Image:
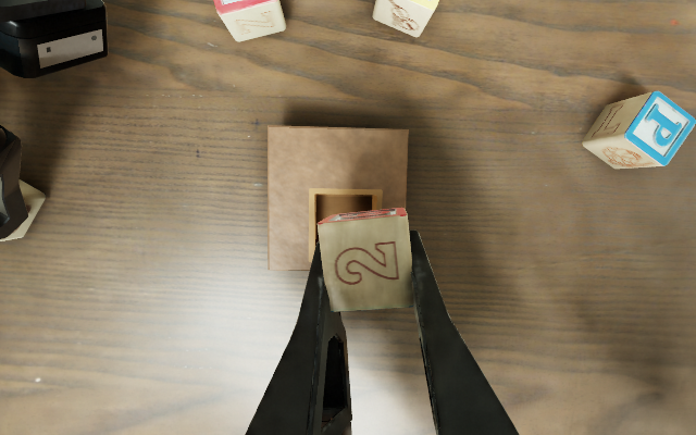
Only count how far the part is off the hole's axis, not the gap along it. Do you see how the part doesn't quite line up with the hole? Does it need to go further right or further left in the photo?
It needs to go further left.

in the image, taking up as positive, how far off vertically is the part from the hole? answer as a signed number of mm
-4.9 mm

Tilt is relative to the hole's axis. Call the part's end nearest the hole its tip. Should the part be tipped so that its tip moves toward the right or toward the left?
Its tip should move toward the left.

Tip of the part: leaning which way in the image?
Right

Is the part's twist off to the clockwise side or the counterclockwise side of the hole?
counterclockwise

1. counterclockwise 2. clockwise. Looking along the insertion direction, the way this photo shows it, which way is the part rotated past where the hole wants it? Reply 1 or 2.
1

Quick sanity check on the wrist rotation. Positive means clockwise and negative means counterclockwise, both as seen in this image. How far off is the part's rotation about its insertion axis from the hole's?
-8°

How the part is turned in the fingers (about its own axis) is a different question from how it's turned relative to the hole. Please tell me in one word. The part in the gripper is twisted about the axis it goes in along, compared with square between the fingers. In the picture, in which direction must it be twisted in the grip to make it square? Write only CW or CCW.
CCW

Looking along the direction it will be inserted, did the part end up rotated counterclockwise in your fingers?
No
